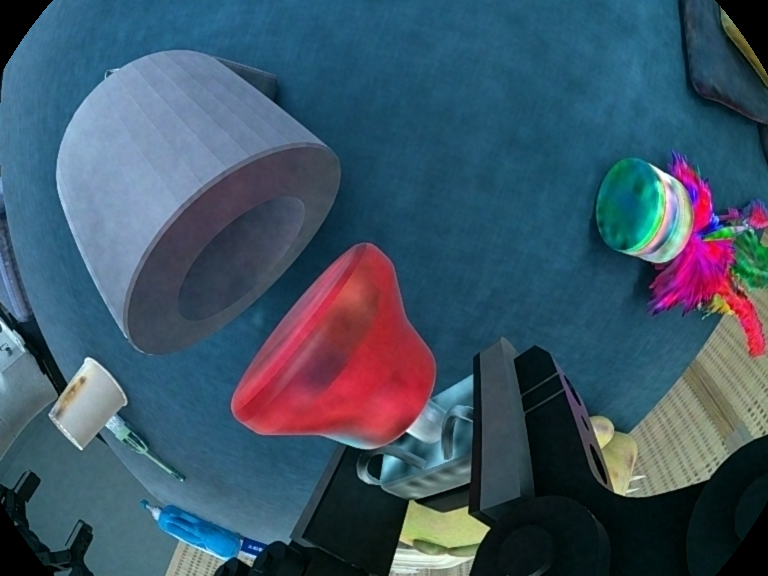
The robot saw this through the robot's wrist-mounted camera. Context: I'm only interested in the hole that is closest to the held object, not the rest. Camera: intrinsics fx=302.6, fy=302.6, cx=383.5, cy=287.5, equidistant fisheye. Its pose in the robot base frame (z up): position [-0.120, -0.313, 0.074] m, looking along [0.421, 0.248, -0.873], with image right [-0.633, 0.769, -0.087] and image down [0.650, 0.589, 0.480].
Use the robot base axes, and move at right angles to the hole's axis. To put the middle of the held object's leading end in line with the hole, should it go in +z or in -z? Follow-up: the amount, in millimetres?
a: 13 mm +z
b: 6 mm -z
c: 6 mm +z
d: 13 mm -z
d
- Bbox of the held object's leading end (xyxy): [226, 237, 365, 410]
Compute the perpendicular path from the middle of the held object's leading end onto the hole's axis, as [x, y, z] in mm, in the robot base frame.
[10.1, 3.6, -13.0]
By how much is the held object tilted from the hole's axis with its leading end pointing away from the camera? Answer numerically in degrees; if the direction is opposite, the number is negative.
-14
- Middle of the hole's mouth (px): (245, 262)
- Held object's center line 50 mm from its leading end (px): (463, 444)
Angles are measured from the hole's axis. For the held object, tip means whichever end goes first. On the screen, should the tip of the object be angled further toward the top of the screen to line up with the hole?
Yes
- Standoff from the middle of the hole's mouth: 21 mm
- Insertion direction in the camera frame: [-0.72, -0.70, 0.00]
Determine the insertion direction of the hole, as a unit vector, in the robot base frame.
[0.00, -0.96, -0.27]
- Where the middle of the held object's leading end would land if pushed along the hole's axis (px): (220, 243)
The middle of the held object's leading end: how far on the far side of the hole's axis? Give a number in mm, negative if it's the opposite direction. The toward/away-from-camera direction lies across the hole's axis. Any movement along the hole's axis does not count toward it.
-17
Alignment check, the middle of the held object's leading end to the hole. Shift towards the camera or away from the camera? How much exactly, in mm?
Away, 17 mm
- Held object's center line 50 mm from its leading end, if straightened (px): (476, 482)
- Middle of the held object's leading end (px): (290, 320)
